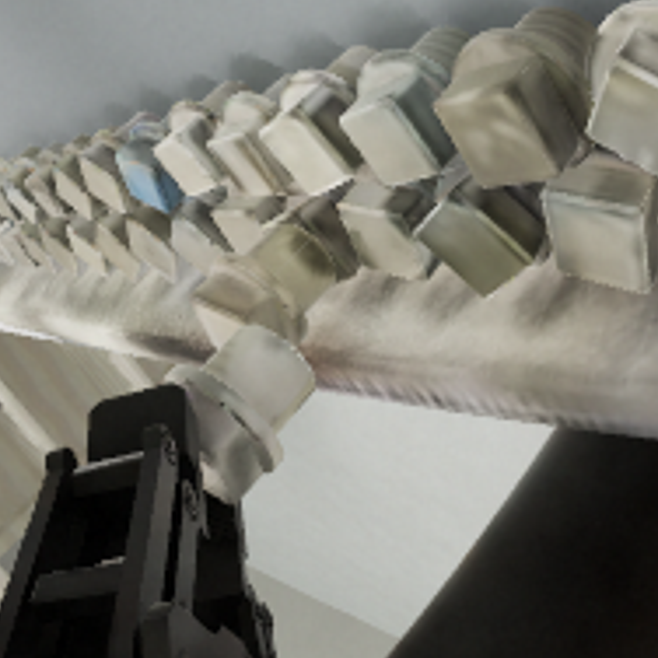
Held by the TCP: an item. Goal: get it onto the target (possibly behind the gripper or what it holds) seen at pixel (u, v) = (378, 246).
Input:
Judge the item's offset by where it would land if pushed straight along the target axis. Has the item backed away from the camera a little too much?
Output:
Yes

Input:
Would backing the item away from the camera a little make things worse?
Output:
Yes

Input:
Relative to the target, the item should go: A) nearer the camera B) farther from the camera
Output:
A
